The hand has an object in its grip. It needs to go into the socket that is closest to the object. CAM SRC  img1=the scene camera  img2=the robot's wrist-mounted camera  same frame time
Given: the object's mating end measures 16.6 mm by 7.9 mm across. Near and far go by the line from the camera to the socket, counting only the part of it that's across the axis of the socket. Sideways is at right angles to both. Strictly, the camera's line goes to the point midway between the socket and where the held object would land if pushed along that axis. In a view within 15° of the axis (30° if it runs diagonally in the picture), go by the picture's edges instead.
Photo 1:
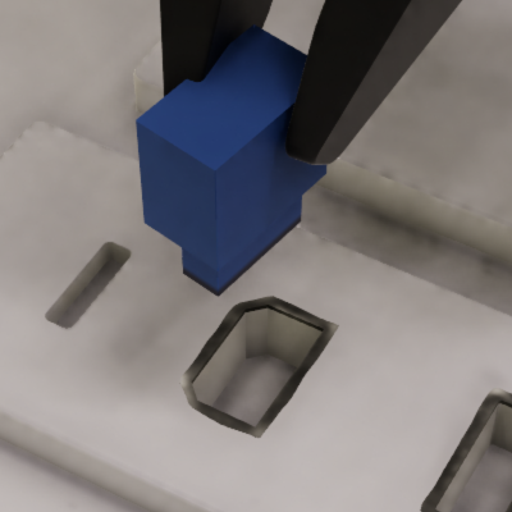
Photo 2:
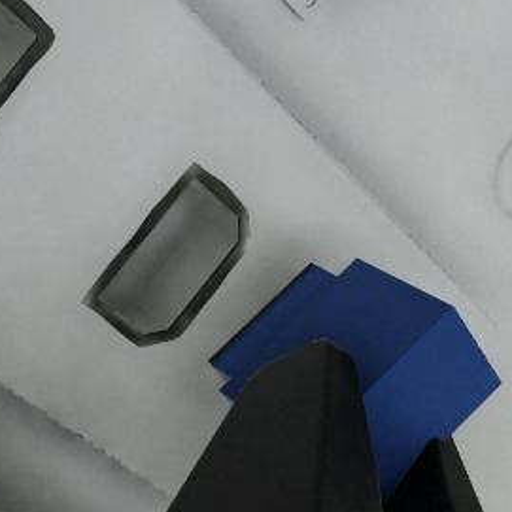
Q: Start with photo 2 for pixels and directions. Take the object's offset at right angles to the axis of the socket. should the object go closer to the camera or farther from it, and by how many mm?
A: closer to the camera, 2.4 mm
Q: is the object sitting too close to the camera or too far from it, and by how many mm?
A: too far from the camera, 2.4 mm
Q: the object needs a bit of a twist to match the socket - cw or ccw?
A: ccw
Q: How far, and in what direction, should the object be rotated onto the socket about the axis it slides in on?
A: 10 degrees counterclockwise
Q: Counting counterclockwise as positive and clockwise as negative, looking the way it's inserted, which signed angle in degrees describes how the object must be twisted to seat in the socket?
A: 10°
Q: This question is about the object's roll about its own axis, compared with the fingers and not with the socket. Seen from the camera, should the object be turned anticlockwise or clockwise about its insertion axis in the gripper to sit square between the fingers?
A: Anticlockwise
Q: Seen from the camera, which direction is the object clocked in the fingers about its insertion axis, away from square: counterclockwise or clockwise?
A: clockwise
